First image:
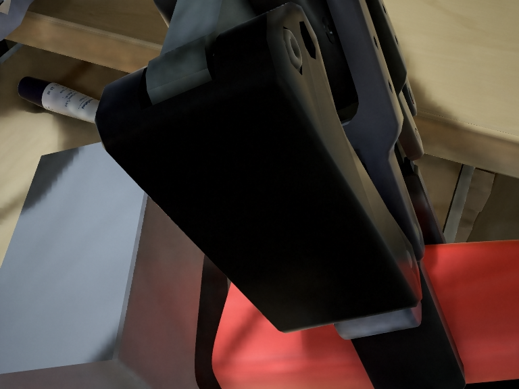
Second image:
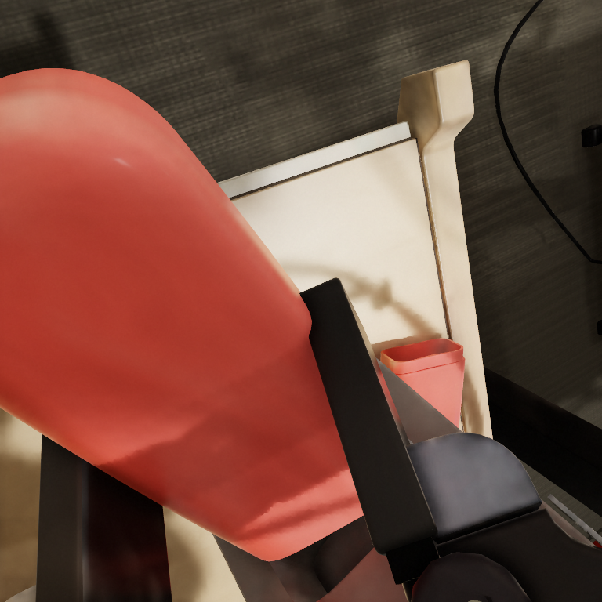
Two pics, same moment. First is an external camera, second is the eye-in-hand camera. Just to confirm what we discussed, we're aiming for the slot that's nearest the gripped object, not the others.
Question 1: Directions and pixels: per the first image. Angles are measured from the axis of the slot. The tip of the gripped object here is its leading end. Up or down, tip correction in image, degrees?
Down 3.3°
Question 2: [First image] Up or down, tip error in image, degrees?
Up 3.3°
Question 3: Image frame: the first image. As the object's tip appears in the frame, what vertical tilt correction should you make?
Tip tilted down
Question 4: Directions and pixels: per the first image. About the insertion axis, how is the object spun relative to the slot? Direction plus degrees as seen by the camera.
CW 14.4°
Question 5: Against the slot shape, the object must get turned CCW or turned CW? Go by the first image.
CCW
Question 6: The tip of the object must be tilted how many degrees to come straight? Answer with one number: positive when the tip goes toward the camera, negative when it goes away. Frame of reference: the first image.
+2.6°
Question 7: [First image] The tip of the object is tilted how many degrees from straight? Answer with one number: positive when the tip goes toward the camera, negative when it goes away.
-2.6°
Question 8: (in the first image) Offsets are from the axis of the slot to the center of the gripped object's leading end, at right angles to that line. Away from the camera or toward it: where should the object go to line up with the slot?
Toward it
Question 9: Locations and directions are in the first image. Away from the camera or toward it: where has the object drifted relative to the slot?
Away from it
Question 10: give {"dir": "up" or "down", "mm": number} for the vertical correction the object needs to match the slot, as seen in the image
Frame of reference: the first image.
{"dir": "up", "mm": 1.9}
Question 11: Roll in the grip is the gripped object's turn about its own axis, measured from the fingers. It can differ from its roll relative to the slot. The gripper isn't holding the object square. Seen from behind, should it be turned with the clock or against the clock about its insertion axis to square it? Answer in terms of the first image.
It should be turned with the clock.
